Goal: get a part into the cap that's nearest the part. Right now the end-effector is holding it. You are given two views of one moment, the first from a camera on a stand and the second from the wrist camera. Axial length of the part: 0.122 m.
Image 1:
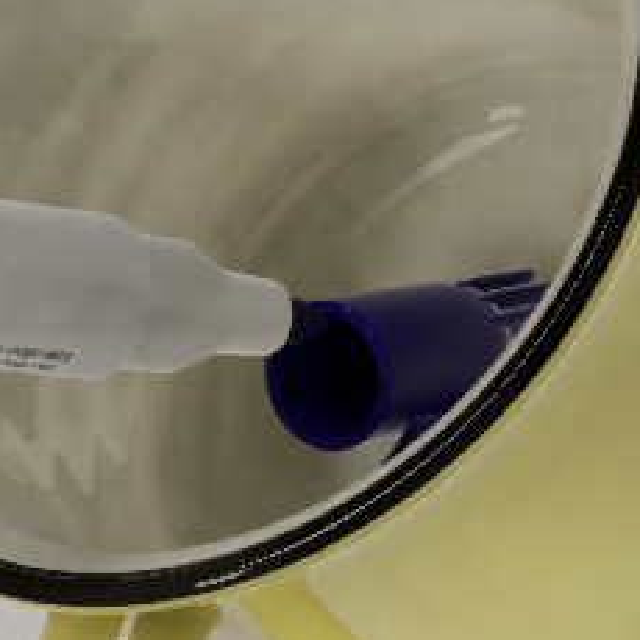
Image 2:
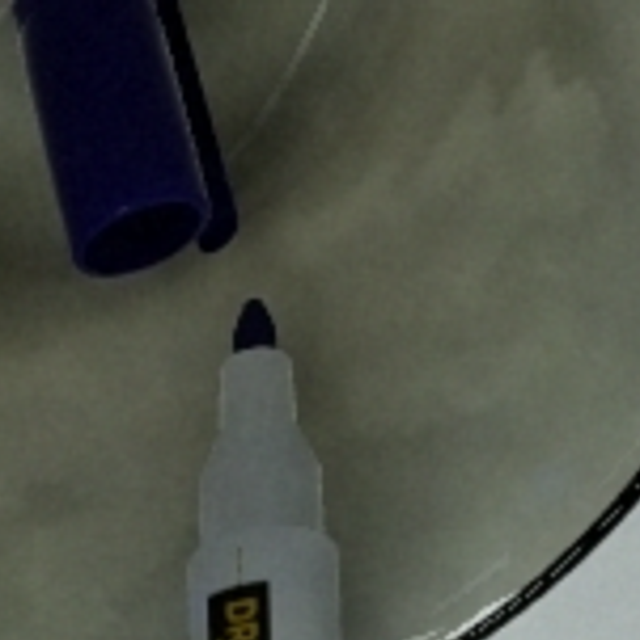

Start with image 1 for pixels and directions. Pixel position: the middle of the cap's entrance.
(325,376)
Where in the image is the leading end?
(323,324)
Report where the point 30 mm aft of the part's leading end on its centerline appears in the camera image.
(84,295)
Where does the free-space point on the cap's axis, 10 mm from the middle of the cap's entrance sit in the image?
(268,389)
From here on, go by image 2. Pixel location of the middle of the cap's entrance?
(141,238)
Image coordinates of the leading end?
(253,299)
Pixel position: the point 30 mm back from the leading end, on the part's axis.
(262,575)
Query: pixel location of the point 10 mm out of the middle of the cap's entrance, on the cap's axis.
(165,328)
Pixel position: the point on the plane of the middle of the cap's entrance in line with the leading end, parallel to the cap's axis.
(220,173)
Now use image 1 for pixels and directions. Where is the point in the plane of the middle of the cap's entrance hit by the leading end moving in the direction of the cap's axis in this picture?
(398,309)
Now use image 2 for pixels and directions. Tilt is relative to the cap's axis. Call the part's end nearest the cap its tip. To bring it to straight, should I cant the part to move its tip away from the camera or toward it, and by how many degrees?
Tip toward the camera, 12°
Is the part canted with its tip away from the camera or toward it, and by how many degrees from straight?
Tip away from the camera, 12°
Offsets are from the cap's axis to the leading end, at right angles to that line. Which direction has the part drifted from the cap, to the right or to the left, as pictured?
It has drifted to the right.
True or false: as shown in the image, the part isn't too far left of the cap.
True
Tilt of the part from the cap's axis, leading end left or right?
Right
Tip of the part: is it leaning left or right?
Right.
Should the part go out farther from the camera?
Yes
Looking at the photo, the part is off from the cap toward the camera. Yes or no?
Yes
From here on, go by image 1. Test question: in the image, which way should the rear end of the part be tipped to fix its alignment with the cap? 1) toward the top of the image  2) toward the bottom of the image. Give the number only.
2
